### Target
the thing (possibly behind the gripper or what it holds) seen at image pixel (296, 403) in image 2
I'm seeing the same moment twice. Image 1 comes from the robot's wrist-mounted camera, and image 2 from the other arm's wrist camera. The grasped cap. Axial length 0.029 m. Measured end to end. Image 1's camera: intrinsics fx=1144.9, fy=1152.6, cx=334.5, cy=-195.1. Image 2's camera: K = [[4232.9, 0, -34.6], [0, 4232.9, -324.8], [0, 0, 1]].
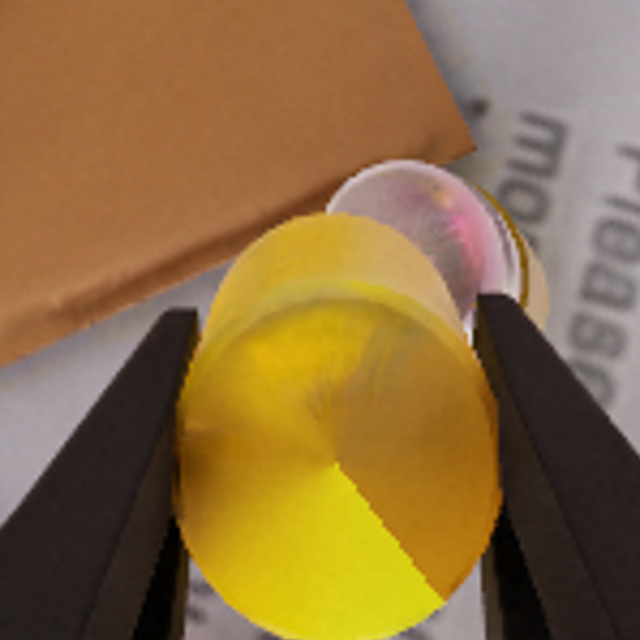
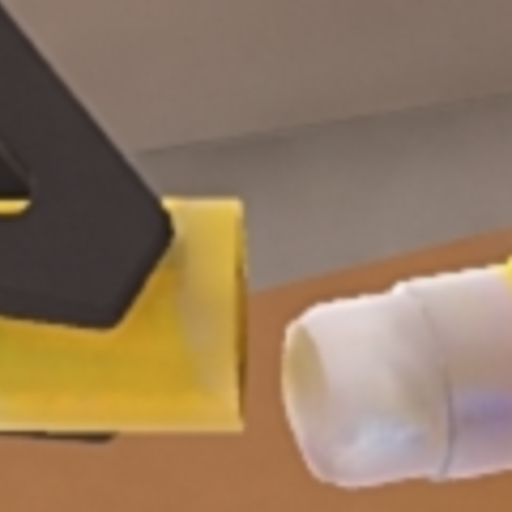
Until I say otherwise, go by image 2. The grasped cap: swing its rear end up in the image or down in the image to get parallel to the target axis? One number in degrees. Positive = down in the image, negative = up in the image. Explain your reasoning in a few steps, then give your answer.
Leading end at [240, 315]
10 mm back along its center line: [151, 315]
If it were straight, that would be at [155, 330]
The difference has a component of 15.5 px up in the image
At about 9.05 px/mm, that's 15.5 / 9.05 = 1.7 mm
Its rear end leans asin(1.7 / 10) = 10° that way, so its leading end points down in the image
Answer: 10

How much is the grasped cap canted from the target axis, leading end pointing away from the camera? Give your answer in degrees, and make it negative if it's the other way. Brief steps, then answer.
If it were straight, the grasped cap would be seen about 75° from end-on
It's seen about 93° from end-on
Its rear end leans 93 - 75 = 18° farther from the camera, so its leading end points closer to the camera
Answer: -18

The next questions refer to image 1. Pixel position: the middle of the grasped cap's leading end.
[332, 347]

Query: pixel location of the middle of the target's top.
[398, 255]

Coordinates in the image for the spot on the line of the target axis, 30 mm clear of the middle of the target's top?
[342, 227]

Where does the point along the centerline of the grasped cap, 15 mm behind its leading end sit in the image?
[334, 399]

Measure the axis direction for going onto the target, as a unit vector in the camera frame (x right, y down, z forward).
[0.20, 0.42, 0.88]

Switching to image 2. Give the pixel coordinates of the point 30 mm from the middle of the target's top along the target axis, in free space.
[39, 448]

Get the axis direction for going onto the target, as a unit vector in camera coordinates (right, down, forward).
[0.97, -0.13, 0.22]

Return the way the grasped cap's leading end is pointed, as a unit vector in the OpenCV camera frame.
[0.99, -0.02, -0.11]

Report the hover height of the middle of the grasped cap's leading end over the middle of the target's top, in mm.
5.1

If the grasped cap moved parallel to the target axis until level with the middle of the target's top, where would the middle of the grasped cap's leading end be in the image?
[284, 308]

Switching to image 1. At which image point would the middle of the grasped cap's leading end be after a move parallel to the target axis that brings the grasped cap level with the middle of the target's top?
[342, 348]

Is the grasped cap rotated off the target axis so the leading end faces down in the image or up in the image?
Up

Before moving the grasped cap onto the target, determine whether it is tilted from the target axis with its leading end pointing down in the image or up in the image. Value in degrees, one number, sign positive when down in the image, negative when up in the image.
-16

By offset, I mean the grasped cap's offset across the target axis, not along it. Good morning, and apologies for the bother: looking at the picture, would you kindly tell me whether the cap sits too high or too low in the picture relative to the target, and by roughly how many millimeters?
Too low, by 8.9 mm

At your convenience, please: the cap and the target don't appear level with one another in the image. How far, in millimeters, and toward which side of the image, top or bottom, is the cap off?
Toward the bottom, 8.9 mm
